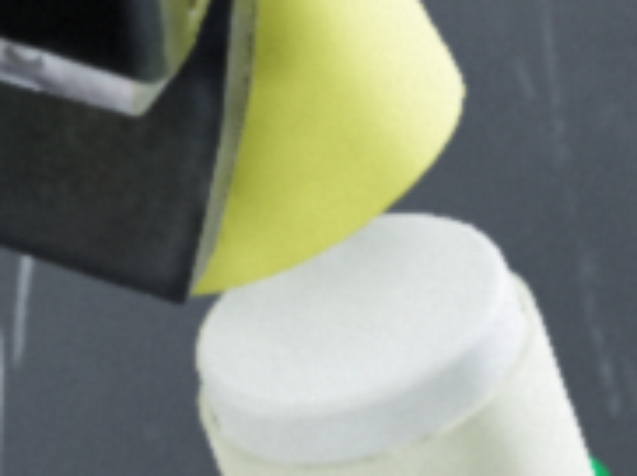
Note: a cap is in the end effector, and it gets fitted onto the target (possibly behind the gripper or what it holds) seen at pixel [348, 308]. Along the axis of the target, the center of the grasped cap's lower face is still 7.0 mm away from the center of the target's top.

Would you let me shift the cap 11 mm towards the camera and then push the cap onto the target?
No. Tilt the cap's upper end 9° right and 4° towards the camera, pivoting on its lower end. Then make that move, and slide it straight on.
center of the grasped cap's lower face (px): (287, 168)
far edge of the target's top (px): (318, 225)
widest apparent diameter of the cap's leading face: 394 px
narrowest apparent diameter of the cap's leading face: 178 px
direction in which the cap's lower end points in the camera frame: [0.44, 0.76, 0.48]
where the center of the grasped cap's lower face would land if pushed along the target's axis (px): (313, 241)
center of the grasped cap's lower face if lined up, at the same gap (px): (321, 234)
